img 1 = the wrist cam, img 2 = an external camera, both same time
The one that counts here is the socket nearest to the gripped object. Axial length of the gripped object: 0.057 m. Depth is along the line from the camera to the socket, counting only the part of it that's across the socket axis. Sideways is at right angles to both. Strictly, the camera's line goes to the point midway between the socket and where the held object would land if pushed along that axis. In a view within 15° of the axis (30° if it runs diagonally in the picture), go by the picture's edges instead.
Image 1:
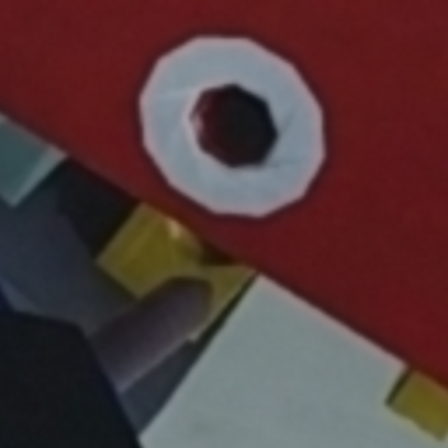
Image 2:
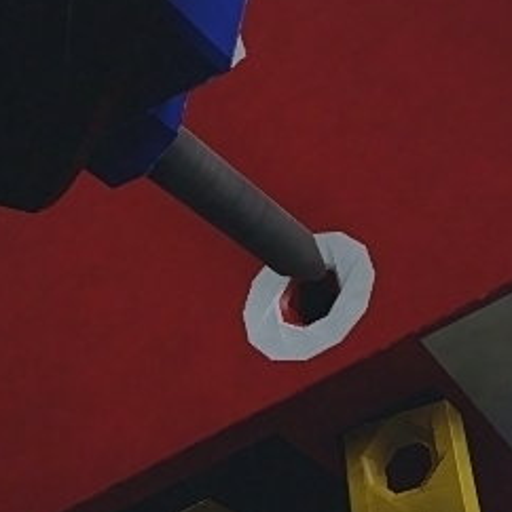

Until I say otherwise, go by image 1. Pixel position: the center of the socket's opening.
(230, 128)

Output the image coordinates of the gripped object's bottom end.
(205, 287)

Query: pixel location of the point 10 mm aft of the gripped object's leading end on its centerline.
(157, 323)

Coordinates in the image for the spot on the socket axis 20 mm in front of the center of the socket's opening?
(156, 211)

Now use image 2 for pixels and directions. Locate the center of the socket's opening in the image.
(306, 294)

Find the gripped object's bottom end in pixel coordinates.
(320, 273)

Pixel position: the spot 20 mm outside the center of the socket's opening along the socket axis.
(224, 211)

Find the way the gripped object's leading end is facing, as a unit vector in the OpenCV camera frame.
[0.60, 0.41, 0.68]

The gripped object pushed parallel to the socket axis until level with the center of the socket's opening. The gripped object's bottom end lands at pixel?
(369, 325)

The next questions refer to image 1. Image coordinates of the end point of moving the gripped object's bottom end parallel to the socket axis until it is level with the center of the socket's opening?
(248, 231)

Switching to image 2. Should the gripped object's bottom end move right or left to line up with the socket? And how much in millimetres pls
left, 3.1 mm

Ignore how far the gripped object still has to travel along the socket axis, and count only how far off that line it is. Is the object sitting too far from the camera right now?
No

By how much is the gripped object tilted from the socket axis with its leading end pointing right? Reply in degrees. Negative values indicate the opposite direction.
7

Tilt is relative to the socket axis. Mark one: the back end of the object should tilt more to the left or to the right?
right

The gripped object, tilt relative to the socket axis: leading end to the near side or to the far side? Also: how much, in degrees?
near side, 6 degrees

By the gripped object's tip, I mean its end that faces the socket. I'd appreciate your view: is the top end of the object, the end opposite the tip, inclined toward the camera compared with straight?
No

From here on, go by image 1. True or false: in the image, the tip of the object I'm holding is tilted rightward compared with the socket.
True

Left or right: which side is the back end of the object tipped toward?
Left
